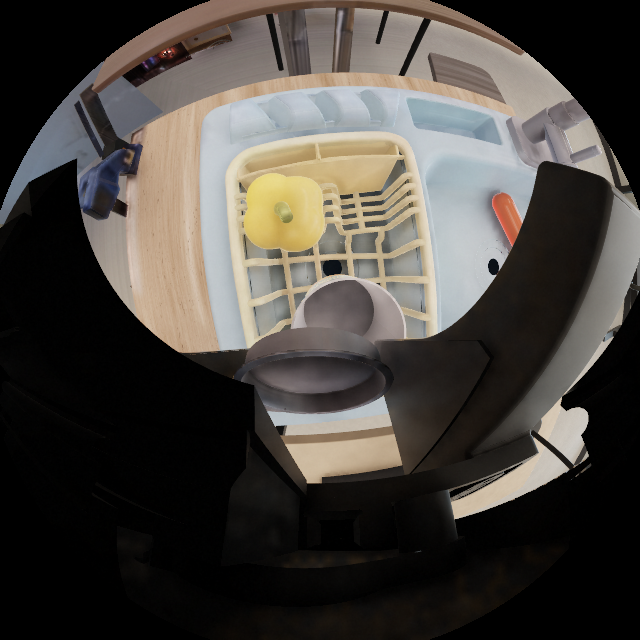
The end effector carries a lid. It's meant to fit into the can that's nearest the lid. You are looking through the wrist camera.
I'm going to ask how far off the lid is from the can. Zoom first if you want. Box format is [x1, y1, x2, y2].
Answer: [170, 230, 460, 520]
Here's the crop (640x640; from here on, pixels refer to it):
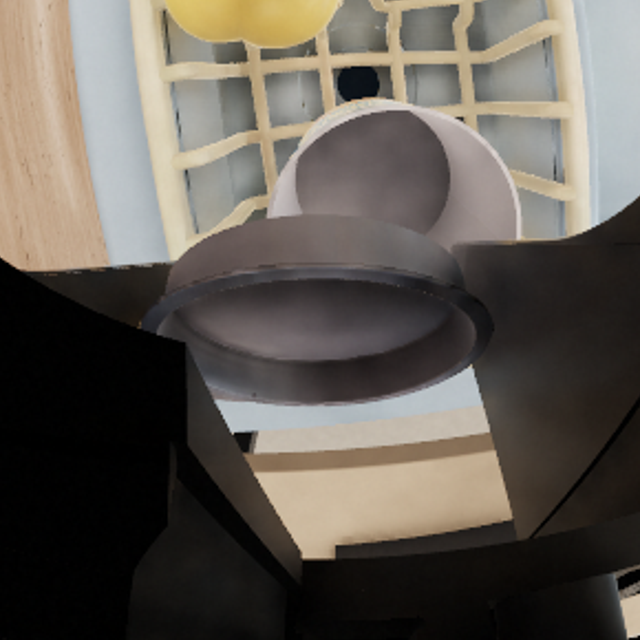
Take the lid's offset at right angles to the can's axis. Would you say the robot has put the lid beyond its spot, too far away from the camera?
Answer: Yes
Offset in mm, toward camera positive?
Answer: -5 mm
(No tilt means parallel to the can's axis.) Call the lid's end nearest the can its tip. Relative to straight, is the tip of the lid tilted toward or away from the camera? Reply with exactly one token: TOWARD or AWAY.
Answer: TOWARD
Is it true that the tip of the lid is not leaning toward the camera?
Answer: No
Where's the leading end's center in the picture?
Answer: (315,304)
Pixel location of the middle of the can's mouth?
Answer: (397,237)
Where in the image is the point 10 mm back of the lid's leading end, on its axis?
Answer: (316,350)
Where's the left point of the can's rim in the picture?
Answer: (271,256)
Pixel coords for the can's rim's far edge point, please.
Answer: (410,348)
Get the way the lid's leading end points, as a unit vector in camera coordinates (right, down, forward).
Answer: [-0.03, -0.77, 0.63]
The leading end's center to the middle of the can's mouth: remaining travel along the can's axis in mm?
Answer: 21 mm
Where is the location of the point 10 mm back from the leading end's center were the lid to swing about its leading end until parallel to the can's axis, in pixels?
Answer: (314,326)
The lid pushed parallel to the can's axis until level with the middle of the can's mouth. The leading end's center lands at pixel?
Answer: (318,268)
